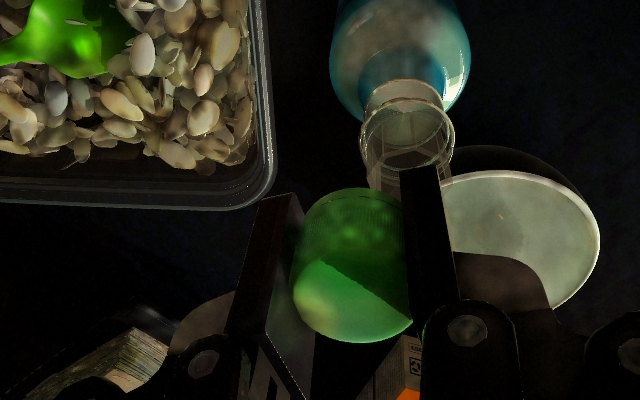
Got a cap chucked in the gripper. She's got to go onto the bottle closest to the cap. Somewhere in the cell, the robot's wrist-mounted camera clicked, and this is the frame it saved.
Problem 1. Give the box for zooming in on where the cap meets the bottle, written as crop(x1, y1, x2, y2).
crop(190, 90, 500, 400)
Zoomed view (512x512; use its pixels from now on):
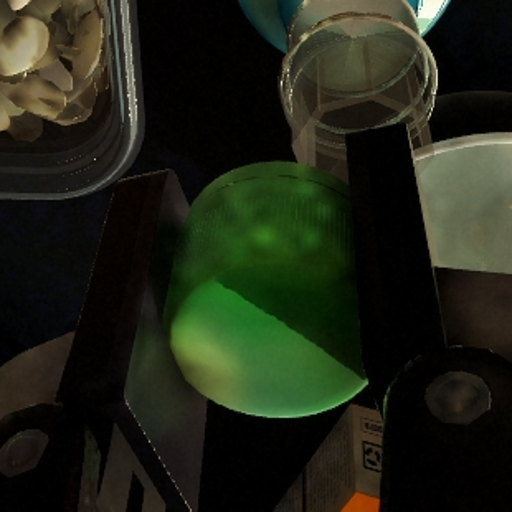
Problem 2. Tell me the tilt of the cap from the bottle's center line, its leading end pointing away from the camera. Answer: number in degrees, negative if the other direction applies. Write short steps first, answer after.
If it were straight, the cap would be seen about 42° from end-on
It's seen about 38° from end-on
Its rear end leans 42 - 38 = 4° towards the camera, so its leading end points away from the camera
Answer: 4
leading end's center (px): (279, 242)
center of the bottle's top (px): (363, 151)
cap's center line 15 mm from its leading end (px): (274, 322)
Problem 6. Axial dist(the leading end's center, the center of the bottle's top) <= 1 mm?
no
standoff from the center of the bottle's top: 20.7 mm
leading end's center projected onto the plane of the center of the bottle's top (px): (282, 148)
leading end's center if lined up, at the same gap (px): (372, 246)
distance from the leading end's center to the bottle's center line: 11.8 mm
